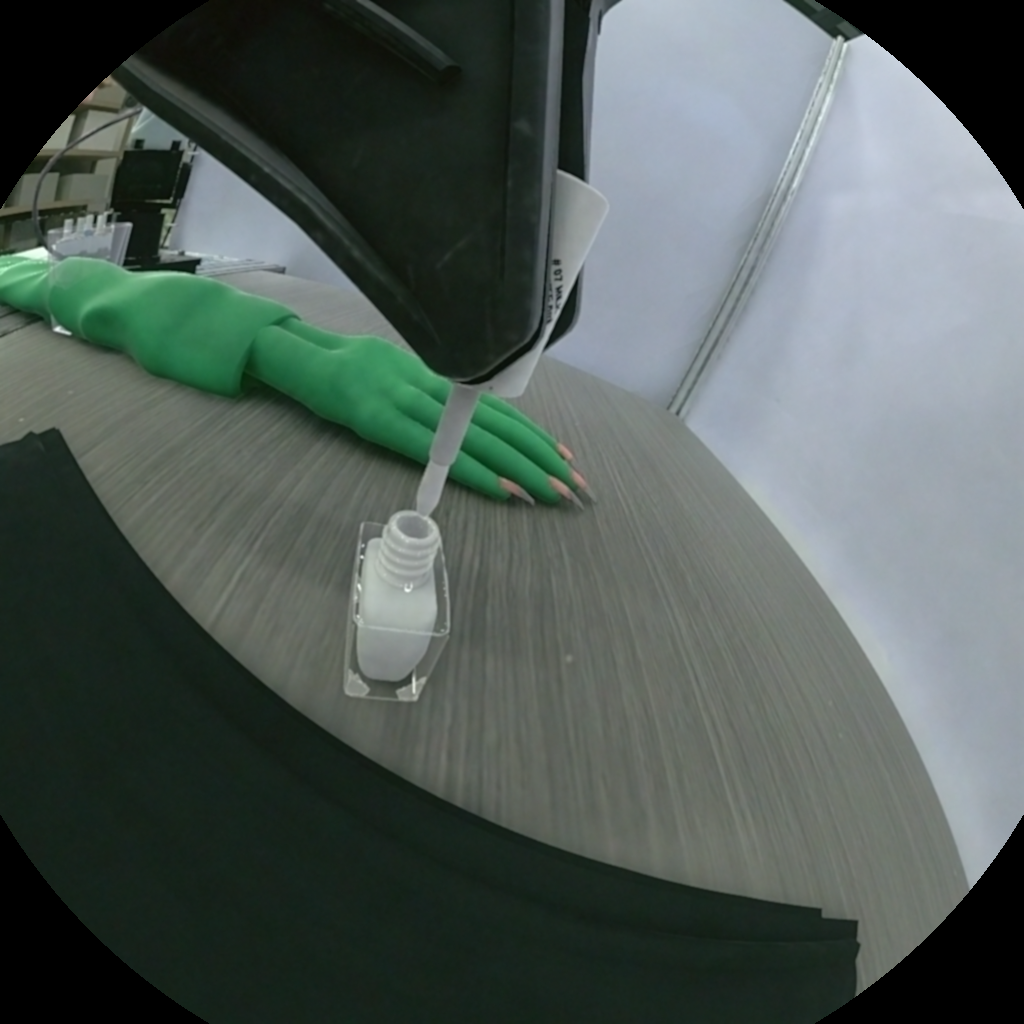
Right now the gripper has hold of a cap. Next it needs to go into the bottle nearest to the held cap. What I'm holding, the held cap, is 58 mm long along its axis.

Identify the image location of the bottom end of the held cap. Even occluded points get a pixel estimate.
[422, 513]

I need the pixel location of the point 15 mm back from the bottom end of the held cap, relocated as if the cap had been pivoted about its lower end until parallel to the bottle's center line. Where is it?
[446, 440]

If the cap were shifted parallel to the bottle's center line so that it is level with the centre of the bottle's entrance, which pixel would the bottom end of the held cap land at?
[413, 542]

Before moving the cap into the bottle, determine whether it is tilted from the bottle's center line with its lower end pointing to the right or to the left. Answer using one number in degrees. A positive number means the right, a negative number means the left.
-1

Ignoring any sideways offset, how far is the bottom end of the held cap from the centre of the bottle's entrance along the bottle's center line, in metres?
0.007 m

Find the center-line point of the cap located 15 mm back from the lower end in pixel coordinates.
[447, 441]

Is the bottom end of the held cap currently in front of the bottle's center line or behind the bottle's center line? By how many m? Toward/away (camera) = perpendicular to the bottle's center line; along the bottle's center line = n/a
0.005 m in front

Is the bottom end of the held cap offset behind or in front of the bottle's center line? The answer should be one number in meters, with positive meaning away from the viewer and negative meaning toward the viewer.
-0.005

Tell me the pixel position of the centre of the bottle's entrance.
[414, 525]

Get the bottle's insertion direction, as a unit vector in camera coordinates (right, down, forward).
[-0.37, 0.78, 0.51]
